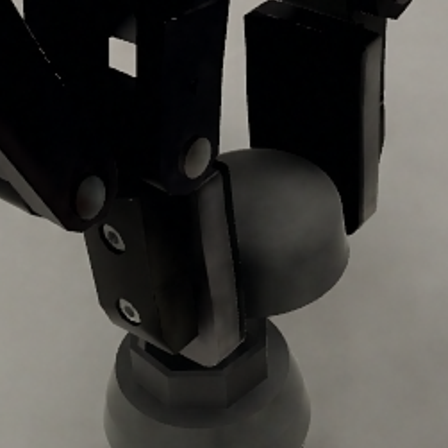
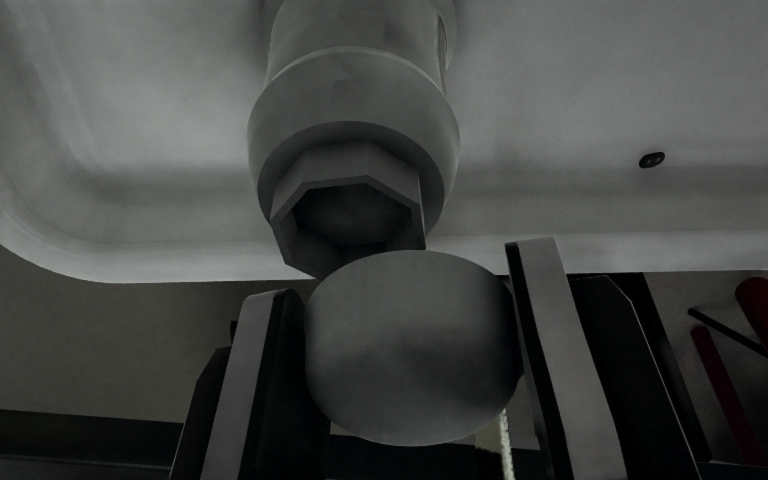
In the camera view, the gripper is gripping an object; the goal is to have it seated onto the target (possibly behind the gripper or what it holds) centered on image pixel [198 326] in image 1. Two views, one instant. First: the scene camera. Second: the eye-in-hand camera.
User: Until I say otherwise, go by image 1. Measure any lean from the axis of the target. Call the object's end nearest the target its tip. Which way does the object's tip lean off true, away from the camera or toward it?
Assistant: Toward

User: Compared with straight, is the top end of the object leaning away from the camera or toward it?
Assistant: Away

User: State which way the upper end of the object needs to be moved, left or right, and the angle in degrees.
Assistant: Right, 2 degrees

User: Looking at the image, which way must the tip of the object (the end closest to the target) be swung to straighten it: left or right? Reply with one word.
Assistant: left

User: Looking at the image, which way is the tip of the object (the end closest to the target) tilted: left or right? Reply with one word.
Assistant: right

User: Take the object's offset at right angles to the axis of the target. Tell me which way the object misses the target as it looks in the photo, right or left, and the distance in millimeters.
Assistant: Right, 10 millimeters

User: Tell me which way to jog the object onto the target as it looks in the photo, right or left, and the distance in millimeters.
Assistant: Left, 10 millimeters

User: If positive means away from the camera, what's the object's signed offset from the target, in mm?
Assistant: +2 mm

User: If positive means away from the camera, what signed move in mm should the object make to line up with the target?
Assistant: -2 mm

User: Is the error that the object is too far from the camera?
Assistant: Yes
